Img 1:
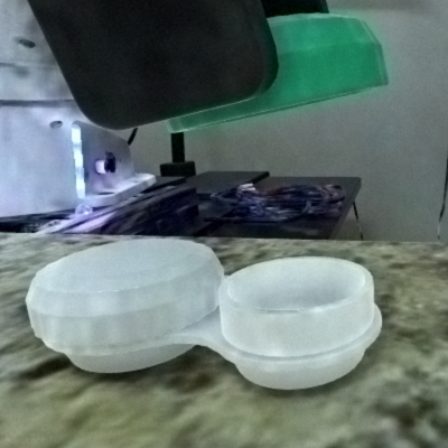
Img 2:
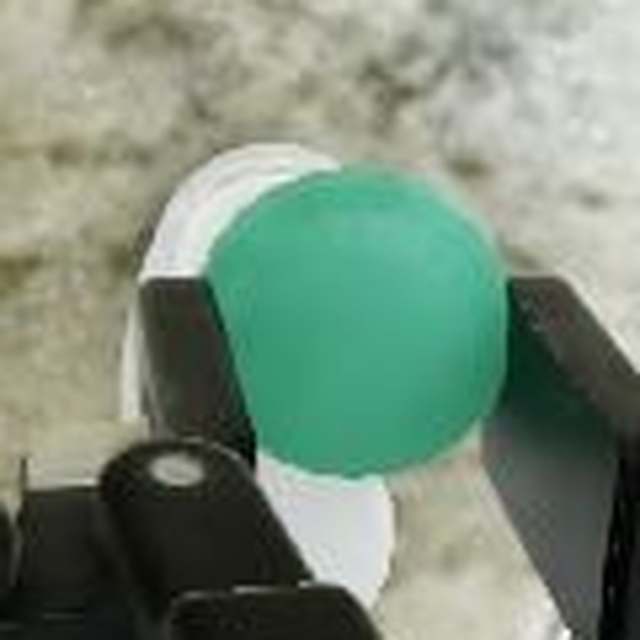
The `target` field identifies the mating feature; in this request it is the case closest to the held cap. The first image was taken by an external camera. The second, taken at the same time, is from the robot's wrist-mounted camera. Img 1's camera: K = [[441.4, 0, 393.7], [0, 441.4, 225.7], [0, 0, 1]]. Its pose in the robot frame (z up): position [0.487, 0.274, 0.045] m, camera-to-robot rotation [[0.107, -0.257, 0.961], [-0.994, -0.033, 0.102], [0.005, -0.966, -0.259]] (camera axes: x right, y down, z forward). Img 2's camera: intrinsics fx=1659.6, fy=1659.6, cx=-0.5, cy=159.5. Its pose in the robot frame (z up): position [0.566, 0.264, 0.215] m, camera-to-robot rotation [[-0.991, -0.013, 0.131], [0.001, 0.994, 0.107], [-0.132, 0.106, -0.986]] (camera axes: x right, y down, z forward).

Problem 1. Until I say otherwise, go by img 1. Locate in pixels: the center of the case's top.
(298, 280)
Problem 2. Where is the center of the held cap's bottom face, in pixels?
(284, 108)
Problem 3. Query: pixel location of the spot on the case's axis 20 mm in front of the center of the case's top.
(292, 168)
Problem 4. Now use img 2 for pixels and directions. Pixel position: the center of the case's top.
(274, 274)
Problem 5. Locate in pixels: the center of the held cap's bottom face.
(347, 311)
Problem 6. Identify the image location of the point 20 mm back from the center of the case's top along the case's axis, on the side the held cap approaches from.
(280, 306)
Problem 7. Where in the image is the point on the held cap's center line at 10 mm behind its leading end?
(360, 353)
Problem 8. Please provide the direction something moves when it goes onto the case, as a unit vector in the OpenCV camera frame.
[0.13, -0.11, 0.99]
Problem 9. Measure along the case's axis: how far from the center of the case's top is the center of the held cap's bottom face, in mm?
29.8 mm
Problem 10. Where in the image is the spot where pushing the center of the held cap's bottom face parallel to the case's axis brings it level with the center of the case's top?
(328, 263)
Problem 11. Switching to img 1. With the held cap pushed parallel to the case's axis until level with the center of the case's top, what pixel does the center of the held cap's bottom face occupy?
(295, 295)
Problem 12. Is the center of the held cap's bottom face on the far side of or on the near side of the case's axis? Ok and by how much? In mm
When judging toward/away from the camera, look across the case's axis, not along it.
Near side, 6.5 mm
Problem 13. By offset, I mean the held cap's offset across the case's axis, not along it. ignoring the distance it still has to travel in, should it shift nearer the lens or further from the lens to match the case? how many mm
further from the lens, 6.5 mm
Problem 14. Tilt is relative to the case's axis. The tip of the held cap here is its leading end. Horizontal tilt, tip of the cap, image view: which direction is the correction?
Left
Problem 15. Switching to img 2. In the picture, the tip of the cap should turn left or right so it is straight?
right
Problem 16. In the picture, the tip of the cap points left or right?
left
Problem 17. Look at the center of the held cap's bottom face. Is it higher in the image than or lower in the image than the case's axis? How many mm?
Higher, 1.6 mm
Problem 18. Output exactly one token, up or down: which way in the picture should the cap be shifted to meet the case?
down
